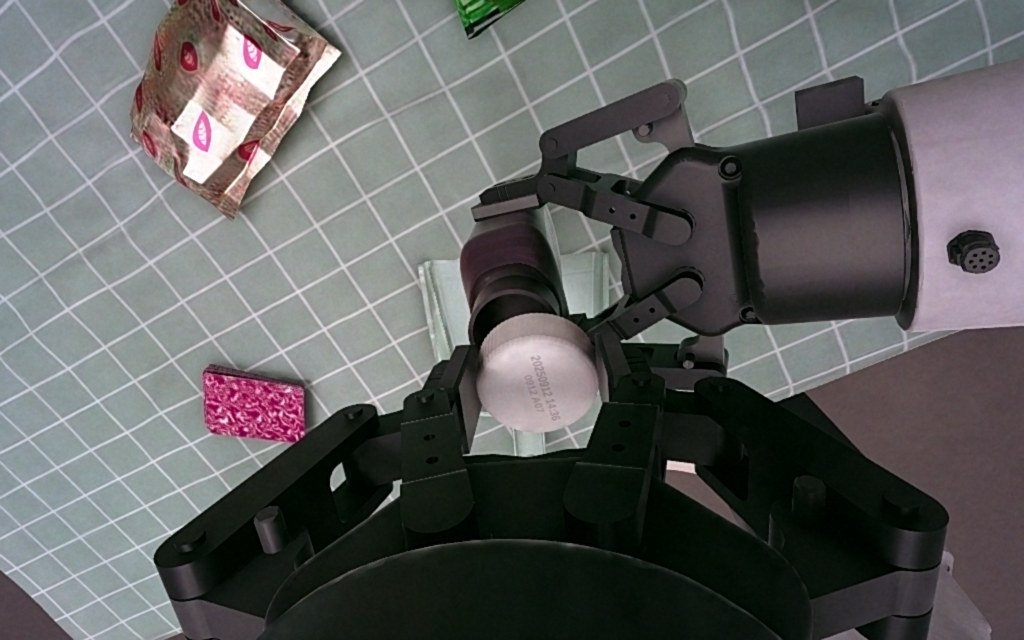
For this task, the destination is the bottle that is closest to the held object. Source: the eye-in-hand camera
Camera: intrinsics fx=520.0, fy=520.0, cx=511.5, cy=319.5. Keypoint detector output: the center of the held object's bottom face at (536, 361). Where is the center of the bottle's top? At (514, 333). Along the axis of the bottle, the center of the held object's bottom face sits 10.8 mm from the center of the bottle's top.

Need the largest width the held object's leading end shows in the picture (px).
117 px

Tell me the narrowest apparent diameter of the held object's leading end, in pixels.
93 px

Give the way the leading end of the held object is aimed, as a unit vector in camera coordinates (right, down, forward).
[0.02, -0.54, 0.84]

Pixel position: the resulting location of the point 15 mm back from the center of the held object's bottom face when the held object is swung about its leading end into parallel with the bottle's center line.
(536, 381)

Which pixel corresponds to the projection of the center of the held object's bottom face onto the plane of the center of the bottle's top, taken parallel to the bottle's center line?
(536, 348)

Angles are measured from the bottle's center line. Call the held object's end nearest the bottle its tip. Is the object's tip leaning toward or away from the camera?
It's leaning toward the camera.

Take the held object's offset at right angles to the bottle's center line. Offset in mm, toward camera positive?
-5.7 mm

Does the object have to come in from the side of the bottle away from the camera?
Yes
